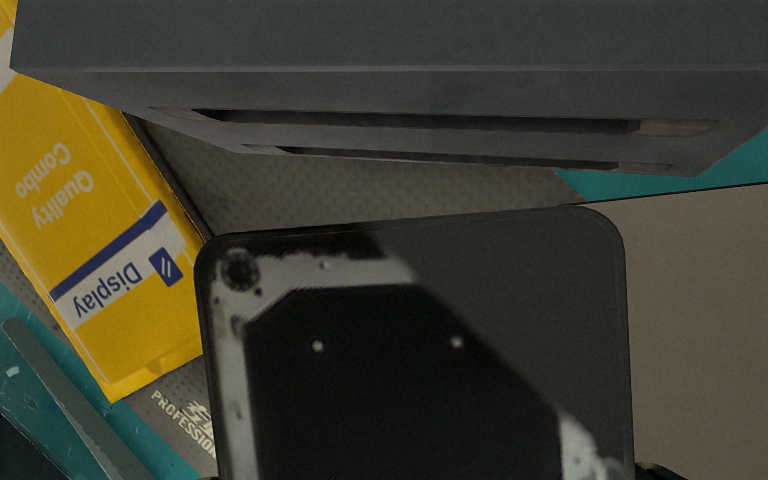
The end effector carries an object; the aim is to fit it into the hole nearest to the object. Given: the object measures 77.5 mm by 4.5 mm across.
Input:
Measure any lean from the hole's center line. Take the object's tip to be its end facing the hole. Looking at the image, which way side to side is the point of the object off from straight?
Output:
Left

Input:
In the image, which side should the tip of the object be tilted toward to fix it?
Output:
Right

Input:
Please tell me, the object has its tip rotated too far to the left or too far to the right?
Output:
Too far to the left.

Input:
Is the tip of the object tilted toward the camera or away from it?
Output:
toward

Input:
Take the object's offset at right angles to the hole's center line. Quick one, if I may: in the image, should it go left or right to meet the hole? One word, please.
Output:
left
